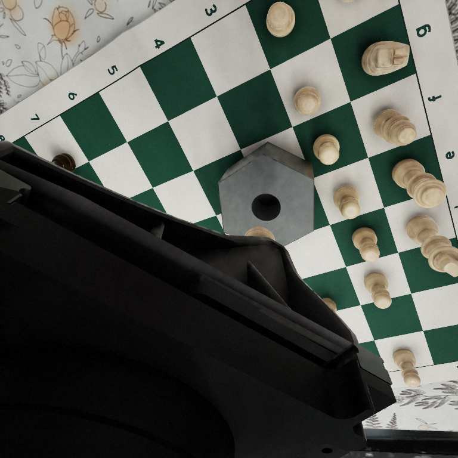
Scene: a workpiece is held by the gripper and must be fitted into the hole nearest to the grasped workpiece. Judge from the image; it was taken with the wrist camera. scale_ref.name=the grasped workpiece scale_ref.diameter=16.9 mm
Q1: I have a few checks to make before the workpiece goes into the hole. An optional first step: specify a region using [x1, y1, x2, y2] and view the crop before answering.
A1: [210, 160, 310, 260]
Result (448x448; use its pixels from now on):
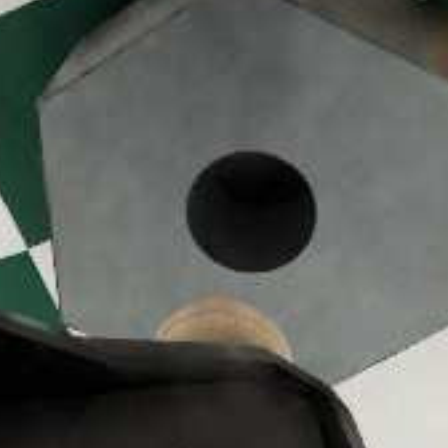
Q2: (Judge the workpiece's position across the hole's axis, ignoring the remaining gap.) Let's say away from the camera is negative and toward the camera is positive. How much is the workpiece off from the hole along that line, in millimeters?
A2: -7.6 mm
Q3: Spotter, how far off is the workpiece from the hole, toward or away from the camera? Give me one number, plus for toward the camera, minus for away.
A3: -7.6 mm
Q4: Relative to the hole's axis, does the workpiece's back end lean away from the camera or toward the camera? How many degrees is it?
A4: Away, 1°
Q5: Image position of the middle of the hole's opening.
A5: [250, 213]
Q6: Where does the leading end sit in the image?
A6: [221, 361]
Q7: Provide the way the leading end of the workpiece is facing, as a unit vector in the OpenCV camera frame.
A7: [0.19, -0.44, 0.88]
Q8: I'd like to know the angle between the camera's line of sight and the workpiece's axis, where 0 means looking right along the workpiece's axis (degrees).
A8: 29°
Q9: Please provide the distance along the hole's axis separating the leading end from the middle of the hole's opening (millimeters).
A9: 29.7 mm
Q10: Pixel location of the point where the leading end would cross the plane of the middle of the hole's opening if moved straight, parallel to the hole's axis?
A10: [243, 263]
